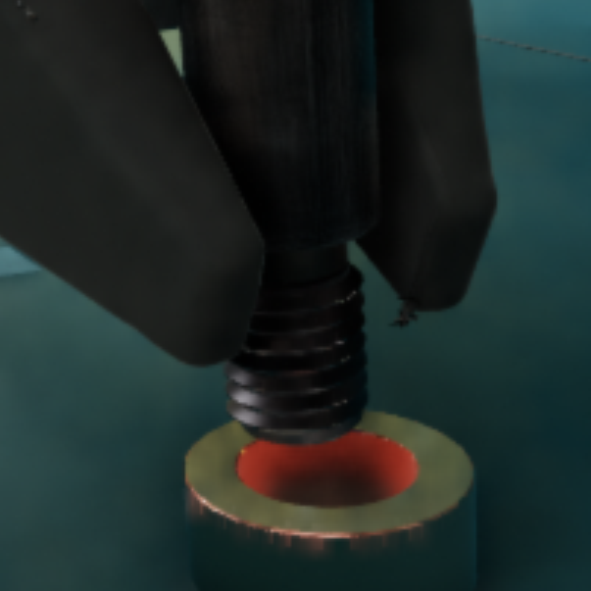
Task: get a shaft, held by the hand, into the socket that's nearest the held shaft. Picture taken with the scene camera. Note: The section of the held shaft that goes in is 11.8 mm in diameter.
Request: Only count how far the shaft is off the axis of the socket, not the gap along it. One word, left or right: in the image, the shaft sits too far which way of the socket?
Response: left
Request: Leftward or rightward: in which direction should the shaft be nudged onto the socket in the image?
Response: Rightward
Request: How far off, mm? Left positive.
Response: 2.4 mm
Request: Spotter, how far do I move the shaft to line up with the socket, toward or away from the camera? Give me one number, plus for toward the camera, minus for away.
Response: -3.4 mm
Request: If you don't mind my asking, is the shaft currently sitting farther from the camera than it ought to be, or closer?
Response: closer
